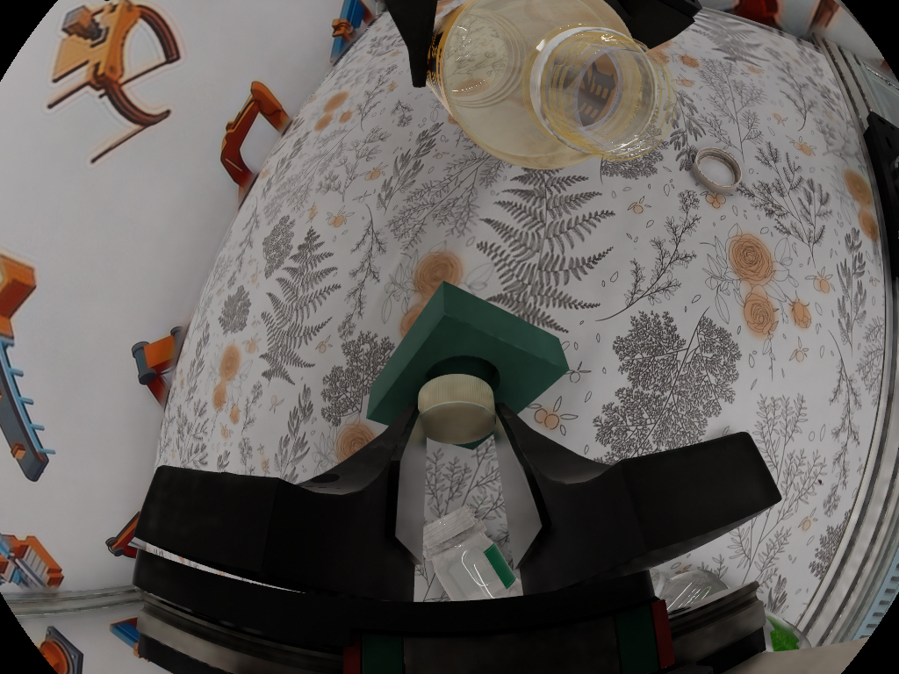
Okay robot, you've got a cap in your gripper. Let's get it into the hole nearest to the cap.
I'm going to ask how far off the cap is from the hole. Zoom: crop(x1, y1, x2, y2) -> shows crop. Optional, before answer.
crop(370, 320, 520, 470)
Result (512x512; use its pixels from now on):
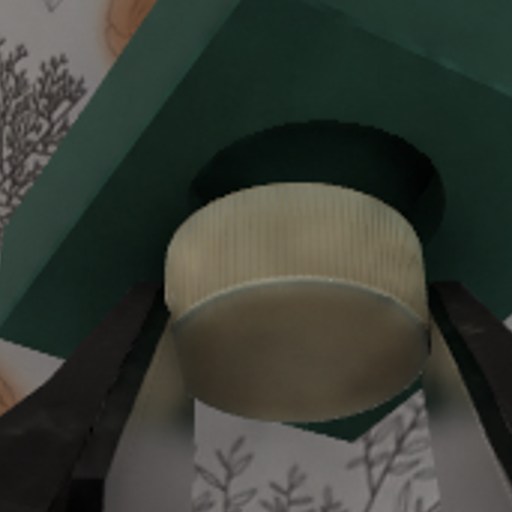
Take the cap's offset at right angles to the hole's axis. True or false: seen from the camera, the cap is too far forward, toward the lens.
False
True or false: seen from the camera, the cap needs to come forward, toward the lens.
True
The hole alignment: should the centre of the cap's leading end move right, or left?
Right
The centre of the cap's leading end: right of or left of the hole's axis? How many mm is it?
Left, 3 mm
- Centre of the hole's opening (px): (315, 212)
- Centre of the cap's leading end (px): (294, 265)
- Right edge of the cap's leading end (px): (421, 259)
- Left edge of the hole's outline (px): (185, 219)
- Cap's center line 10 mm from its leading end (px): (296, 334)
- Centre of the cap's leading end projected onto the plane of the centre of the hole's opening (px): (292, 236)
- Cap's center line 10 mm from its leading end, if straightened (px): (297, 334)
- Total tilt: 1°
